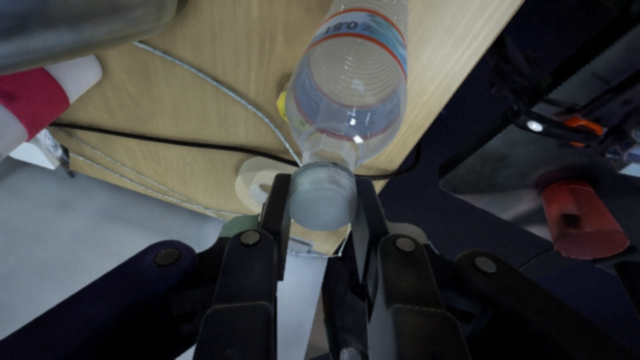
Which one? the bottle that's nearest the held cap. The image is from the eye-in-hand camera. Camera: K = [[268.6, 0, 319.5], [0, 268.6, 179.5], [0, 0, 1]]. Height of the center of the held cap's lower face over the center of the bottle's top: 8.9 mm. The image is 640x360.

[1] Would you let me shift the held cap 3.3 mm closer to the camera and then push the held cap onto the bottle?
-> No. Swing the held cap's back end 11 degrees left and 9 degrees farther from the camera, pivoting on its leading end. Then make that move, and guide it straight on.

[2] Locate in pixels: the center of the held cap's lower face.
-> [322, 188]

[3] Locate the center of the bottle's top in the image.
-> [327, 167]

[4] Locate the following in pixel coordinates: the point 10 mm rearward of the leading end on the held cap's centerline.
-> [323, 205]

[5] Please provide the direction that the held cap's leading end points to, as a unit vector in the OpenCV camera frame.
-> [0.00, -0.67, 0.74]

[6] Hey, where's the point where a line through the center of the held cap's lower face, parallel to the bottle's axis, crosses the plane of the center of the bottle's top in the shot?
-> [327, 172]
